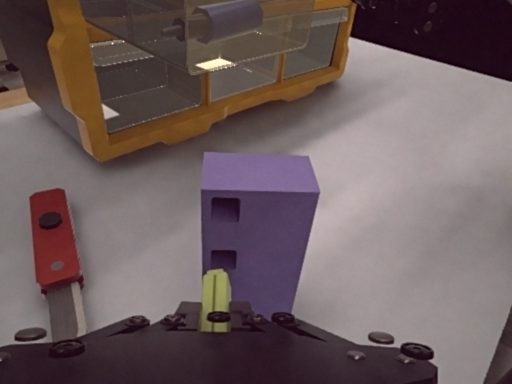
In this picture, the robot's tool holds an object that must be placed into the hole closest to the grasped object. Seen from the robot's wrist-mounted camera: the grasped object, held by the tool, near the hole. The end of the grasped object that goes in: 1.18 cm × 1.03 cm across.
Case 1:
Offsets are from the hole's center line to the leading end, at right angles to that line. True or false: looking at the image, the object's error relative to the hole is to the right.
False
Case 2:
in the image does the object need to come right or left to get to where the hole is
right
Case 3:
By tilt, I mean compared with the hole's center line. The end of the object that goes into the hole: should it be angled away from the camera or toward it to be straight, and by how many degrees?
Toward the camera, 3°
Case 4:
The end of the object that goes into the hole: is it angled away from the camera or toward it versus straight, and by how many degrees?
Away from the camera, 3°
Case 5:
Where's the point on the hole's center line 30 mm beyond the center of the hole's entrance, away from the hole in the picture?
x=222, y=316
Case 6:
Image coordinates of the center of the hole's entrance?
x=223, y=260
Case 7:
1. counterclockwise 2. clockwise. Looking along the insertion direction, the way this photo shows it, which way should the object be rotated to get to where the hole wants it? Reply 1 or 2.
2
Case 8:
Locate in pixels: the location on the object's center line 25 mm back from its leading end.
x=215, y=326
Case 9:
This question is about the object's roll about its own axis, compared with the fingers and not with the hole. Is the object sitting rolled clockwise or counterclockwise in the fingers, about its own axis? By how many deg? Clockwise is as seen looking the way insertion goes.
counterclockwise, 12 degrees
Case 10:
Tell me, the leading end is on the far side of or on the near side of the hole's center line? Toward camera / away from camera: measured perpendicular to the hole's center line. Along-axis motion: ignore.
near side
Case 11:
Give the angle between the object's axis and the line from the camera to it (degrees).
48 degrees
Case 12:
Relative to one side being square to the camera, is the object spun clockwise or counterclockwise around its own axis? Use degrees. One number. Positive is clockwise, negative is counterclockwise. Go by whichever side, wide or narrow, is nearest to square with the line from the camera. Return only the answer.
-13
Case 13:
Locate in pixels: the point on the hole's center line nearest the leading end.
x=223, y=281
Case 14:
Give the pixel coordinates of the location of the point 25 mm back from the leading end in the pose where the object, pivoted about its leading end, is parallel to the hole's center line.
x=215, y=328
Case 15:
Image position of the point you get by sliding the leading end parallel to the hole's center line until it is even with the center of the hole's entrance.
x=217, y=254
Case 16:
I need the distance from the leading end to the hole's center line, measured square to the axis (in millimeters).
4.7 mm
